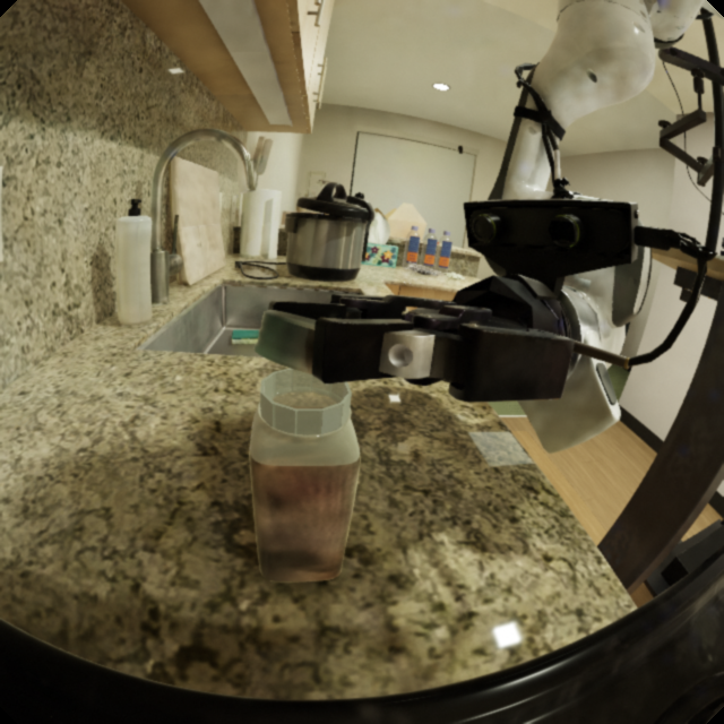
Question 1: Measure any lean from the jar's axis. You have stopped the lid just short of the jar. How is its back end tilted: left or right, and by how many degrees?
Right, 12°
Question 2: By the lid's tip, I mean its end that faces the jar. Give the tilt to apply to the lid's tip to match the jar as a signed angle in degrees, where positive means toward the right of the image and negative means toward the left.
+12°
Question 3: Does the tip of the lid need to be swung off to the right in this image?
Yes.
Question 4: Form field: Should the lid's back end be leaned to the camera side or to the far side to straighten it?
The back end should be leaned 14° to the camera side.
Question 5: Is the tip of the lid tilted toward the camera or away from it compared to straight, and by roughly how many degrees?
Toward the camera, 14°
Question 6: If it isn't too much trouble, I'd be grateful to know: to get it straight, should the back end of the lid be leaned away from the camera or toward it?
Toward
